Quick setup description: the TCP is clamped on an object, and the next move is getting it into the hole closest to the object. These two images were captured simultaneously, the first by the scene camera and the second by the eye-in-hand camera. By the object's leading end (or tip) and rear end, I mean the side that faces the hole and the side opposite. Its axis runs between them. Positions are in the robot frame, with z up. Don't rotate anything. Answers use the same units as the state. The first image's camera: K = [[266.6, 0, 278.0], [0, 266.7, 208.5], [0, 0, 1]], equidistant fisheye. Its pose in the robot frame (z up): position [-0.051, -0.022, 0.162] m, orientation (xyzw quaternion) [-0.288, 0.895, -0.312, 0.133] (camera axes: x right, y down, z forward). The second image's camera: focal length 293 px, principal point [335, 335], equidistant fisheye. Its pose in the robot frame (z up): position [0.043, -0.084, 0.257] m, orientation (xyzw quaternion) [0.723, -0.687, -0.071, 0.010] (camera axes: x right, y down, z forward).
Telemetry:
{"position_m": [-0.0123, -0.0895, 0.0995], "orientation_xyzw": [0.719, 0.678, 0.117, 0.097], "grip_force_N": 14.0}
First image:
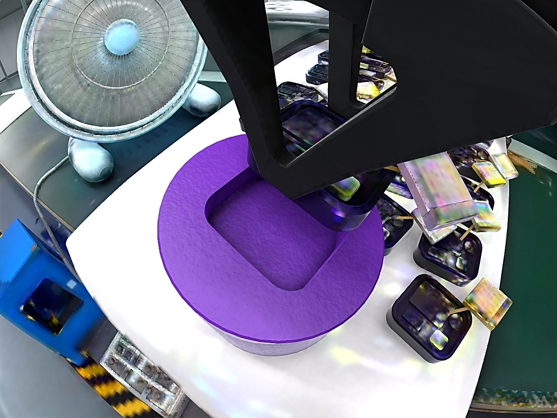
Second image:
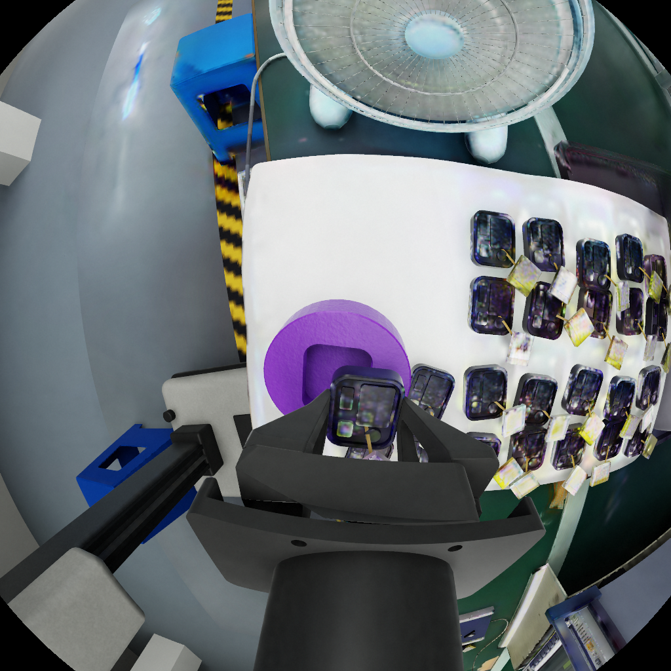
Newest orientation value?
[0.719, 0.678, 0.117, 0.097]
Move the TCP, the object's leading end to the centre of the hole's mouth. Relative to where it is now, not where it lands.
[0.0072, 0.0183, -0.0161]
